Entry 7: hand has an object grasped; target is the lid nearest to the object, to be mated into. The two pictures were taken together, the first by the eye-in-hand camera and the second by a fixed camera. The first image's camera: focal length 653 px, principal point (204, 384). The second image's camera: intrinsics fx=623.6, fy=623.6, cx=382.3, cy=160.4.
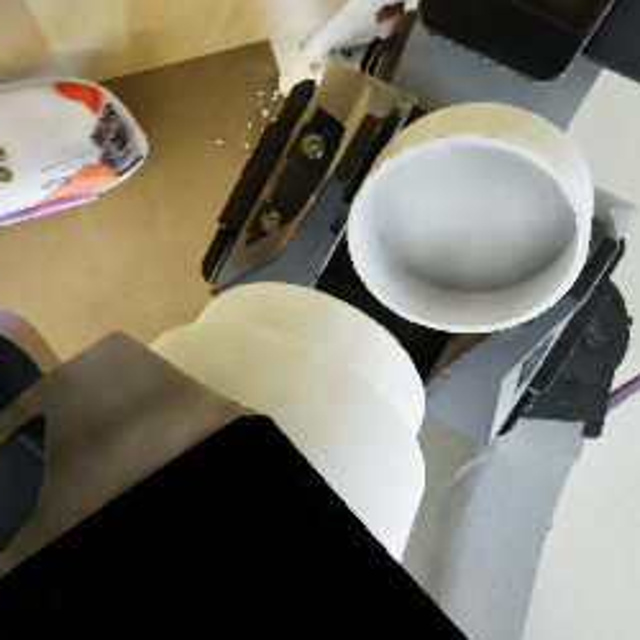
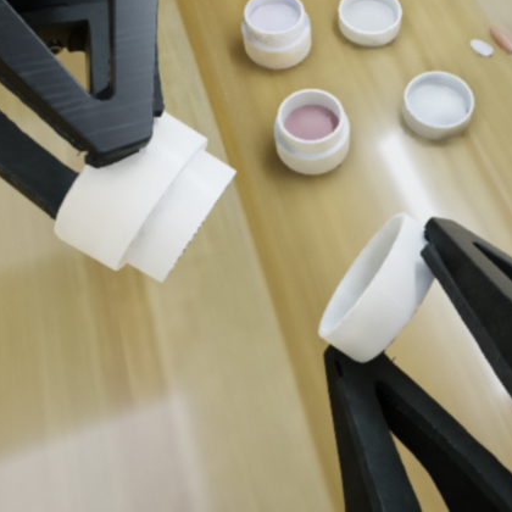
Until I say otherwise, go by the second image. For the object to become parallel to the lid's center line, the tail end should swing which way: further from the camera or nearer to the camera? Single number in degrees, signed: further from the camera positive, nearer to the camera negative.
3

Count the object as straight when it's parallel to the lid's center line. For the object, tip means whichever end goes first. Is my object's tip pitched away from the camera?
Yes.

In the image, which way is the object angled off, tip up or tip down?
Tip up

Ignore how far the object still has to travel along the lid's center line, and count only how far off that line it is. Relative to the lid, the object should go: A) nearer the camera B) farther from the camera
A
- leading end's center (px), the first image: (302, 378)
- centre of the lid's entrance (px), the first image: (458, 244)
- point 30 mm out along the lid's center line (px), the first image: (412, 379)
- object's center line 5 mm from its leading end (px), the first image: (286, 408)
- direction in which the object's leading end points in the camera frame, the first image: [0.45, -0.70, 0.55]
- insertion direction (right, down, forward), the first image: [0.42, -0.67, 0.61]
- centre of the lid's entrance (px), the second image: (361, 272)
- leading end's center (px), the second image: (200, 225)
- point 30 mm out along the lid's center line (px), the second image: (252, 196)
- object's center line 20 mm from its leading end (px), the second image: (120, 177)
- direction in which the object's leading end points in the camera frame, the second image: [0.82, 0.55, 0.17]
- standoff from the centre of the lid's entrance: 35 mm
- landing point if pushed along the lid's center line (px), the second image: (330, 315)
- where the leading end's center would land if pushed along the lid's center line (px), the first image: (377, 225)
